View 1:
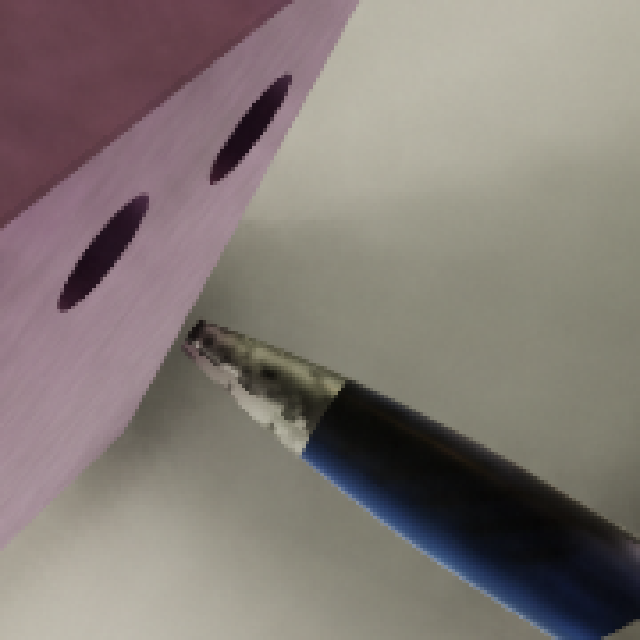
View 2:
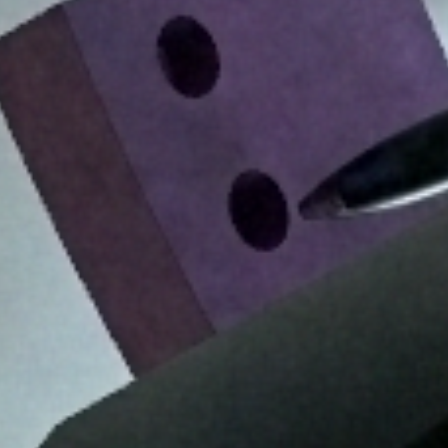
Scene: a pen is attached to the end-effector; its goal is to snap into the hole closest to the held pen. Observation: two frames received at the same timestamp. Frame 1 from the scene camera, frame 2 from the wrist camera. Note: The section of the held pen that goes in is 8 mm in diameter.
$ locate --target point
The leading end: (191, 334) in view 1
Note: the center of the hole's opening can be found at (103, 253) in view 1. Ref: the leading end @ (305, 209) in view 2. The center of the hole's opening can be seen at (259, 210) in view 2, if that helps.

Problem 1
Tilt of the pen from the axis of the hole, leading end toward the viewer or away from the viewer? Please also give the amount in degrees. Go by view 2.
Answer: Away, 6°

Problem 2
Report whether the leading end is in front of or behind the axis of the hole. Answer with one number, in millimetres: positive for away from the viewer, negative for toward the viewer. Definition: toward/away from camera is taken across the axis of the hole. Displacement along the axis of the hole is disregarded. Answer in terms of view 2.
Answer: -0.2

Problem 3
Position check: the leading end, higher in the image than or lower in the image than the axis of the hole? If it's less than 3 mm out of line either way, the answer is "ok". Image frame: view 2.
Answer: ok

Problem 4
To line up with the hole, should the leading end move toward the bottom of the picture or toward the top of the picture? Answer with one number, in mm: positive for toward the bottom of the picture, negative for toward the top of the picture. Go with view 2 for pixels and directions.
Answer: -2.0

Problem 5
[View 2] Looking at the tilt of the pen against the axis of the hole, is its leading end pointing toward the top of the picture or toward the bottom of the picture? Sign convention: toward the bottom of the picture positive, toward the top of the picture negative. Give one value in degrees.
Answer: 3

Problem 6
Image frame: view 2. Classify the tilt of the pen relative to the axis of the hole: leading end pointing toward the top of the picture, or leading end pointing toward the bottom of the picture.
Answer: Down
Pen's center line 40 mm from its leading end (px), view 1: (565, 569)
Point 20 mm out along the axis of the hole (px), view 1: (272, 387)
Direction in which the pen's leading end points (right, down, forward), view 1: [-0.84, -0.54, 0.07]
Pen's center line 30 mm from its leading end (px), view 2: (423, 162)
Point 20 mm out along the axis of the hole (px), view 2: (338, 186)
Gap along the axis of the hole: 11.4 mm
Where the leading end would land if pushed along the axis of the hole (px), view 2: (262, 222)
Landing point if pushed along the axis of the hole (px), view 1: (95, 257)

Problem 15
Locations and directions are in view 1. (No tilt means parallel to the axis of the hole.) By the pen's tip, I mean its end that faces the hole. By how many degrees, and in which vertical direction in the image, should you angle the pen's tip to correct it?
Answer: 6° up

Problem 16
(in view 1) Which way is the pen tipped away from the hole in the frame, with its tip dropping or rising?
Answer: dropping
